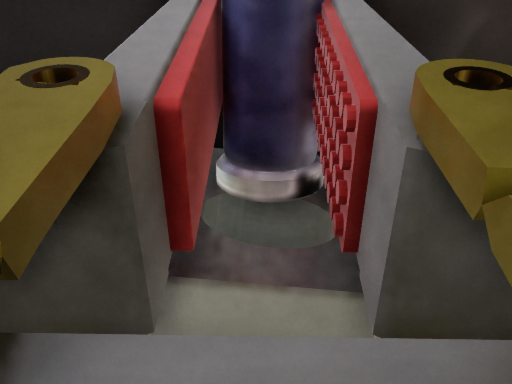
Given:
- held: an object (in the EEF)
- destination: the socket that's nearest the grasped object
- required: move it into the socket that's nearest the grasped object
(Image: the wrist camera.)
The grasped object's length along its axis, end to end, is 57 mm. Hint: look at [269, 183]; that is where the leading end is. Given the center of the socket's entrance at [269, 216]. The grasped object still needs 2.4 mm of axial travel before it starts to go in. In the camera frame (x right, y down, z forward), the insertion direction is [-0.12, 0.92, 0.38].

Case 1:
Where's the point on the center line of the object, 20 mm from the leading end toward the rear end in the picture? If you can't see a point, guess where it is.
[271, 92]
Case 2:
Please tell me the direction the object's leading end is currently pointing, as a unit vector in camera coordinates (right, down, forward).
[-0.01, 0.90, 0.43]
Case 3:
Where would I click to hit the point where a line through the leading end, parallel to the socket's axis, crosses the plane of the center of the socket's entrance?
[268, 193]
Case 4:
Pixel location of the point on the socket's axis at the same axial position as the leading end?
[271, 205]
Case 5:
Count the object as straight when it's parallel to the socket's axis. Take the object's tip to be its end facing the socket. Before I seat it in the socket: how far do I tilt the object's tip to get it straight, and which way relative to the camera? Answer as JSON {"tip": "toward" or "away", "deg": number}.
{"tip": "toward", "deg": 3}
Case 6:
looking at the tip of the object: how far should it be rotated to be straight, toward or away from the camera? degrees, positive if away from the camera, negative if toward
-3°
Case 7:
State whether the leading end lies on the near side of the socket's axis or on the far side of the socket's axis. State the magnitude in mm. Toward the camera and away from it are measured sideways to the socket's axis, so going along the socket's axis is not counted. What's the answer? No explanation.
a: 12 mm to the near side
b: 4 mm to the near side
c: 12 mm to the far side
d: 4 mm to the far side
c
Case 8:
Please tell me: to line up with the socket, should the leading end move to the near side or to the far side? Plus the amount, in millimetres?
12 mm to the near side
